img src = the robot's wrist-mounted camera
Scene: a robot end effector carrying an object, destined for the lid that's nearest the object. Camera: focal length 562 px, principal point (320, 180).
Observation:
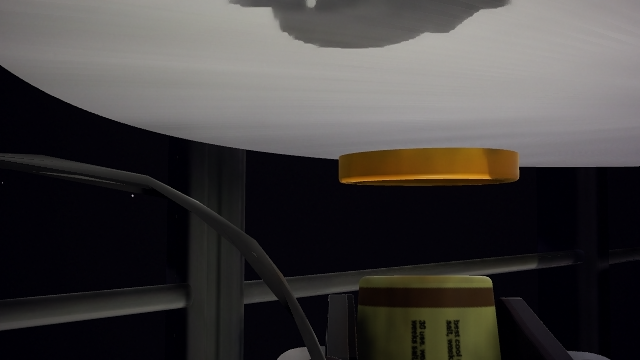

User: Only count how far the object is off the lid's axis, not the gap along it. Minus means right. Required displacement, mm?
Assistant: -1 mm
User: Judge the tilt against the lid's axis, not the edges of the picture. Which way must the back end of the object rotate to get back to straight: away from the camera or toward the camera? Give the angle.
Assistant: Away from the camera, 7°
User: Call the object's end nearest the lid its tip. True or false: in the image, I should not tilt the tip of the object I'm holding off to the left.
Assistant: True
